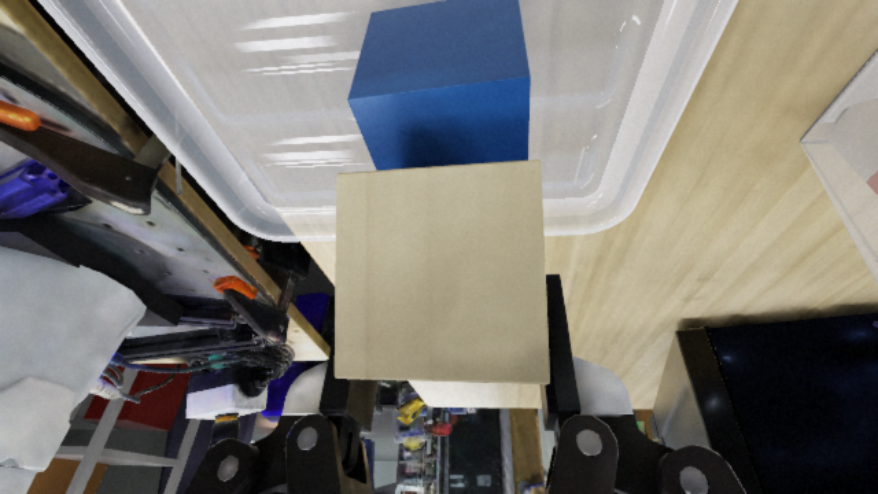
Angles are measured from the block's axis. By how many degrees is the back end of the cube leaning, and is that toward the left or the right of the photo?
3.0°, toward the right.

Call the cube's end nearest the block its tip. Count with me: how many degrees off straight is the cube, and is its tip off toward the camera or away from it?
28.2 degrees, toward the camera.

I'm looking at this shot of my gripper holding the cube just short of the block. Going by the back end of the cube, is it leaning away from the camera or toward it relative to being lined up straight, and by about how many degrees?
Away from the camera, 28.2°

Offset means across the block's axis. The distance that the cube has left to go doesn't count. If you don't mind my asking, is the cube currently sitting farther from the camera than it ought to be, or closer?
closer

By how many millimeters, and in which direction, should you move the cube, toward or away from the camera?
1.4 mm away from the camera

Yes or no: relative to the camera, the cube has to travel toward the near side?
No
